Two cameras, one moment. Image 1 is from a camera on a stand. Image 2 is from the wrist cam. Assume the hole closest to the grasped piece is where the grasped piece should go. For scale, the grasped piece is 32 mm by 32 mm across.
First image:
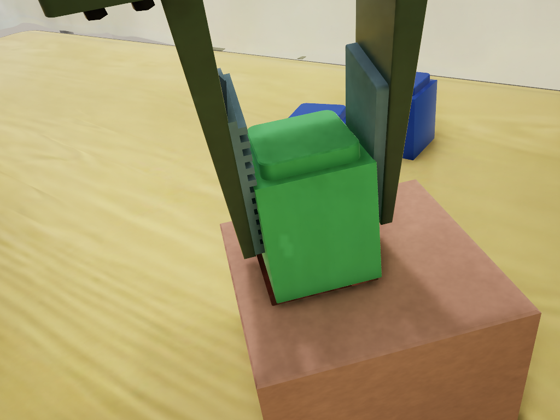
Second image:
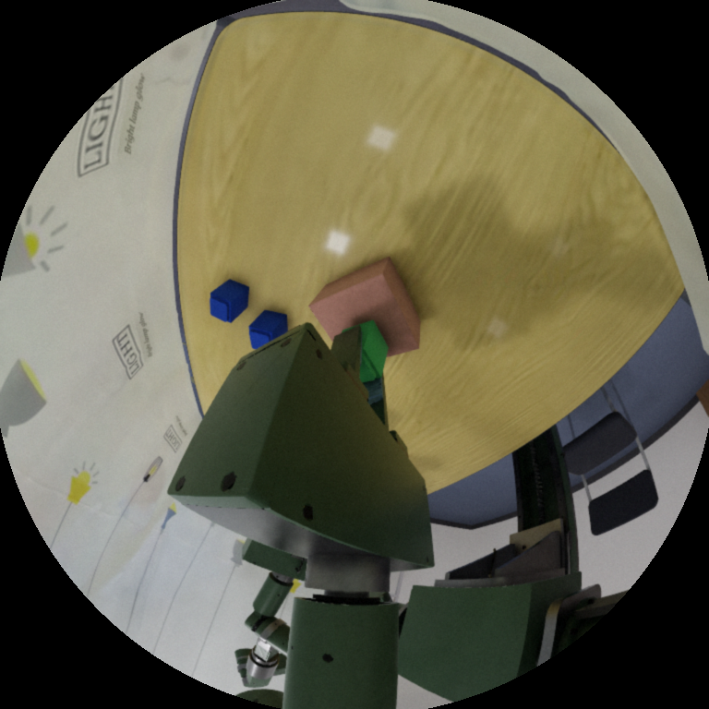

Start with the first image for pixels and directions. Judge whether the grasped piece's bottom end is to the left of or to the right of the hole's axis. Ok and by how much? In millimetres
1 mm right
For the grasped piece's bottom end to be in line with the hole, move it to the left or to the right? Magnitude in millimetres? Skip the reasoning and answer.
1 mm left
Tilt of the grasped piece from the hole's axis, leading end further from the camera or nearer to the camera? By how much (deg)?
1 degree nearer
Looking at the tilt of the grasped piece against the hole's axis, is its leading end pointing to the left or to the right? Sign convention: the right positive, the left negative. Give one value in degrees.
1
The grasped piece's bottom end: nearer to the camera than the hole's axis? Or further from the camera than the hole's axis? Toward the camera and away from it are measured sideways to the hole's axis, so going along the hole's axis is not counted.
nearer
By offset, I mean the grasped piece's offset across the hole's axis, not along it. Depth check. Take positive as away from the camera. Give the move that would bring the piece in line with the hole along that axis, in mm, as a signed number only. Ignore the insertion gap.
+1
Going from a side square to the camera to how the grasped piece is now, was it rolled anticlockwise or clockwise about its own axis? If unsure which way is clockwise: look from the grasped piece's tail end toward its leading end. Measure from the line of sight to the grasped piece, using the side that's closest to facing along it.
anticlockwise
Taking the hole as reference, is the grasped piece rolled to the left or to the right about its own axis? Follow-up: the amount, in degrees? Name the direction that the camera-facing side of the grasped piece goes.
1 degree left
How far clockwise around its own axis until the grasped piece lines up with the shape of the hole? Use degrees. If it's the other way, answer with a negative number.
-1
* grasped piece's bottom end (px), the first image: (315, 258)
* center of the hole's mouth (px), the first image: (311, 259)
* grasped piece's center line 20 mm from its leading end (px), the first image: (308, 206)
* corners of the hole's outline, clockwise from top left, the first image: (252, 241), (343, 220), (378, 279), (272, 306)
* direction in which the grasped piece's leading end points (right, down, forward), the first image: [0.14, 0.83, 0.54]
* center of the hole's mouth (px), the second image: (365, 339)
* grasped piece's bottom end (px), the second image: (365, 338)
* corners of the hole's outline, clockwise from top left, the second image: (341, 330), (373, 319), (388, 348), (358, 357)
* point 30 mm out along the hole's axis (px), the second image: (357, 360)
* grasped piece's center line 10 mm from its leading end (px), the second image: (363, 345)
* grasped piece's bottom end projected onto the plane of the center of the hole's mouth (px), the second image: (365, 338)
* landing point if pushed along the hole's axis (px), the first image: (315, 260)
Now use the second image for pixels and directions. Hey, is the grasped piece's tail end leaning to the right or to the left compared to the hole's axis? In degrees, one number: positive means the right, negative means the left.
0
